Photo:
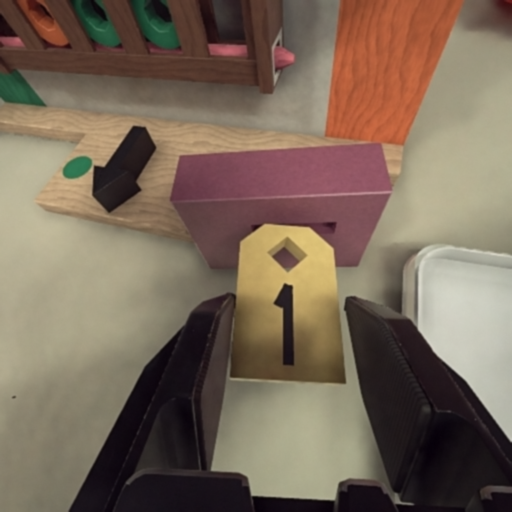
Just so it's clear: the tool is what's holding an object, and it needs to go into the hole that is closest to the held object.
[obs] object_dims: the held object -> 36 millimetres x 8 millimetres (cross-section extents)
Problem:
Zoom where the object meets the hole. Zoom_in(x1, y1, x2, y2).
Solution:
zoom_in(140, 150, 440, 450)
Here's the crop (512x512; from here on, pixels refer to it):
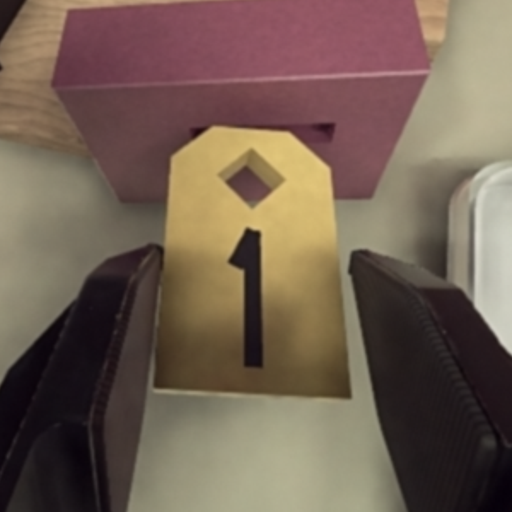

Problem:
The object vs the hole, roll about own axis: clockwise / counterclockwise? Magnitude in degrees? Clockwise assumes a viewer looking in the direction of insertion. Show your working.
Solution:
Across its leading end, its midline runs from (204, 134) to (291, 140)
Matched to the hole, that would run from (205, 138) to (293, 136)
So it's rolled about 11° clockwise
=> clockwise, 11°

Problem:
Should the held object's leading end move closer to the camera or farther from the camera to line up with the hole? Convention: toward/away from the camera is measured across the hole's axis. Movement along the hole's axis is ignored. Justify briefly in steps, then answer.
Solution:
Leading end at (248, 137), hole at (261, 135)
Gap along the axis ≈ 7.4 mm
Pushed straight in, it lands at (248, 112)
Its miss has a component of 23.5 px closer to the camera
Scale that way ≈ 2.22 px/mm
Offset = 23.5 / 2.22 = 10.6 mm
=> farther

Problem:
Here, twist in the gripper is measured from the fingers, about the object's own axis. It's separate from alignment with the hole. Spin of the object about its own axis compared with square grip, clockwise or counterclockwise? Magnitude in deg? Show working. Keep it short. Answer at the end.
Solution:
Across its leading end, its midline runs from (204, 134) to (291, 140)
Square in the fingers, that would run from (204, 136) to (292, 138)
So it's rolled about 5° clockwise
=> clockwise, 5°
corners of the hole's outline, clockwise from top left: (189, 127), (336, 122), (331, 142), (193, 146)
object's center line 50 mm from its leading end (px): (249, 356)
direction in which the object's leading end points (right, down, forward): [0.04, -0.88, 0.47]
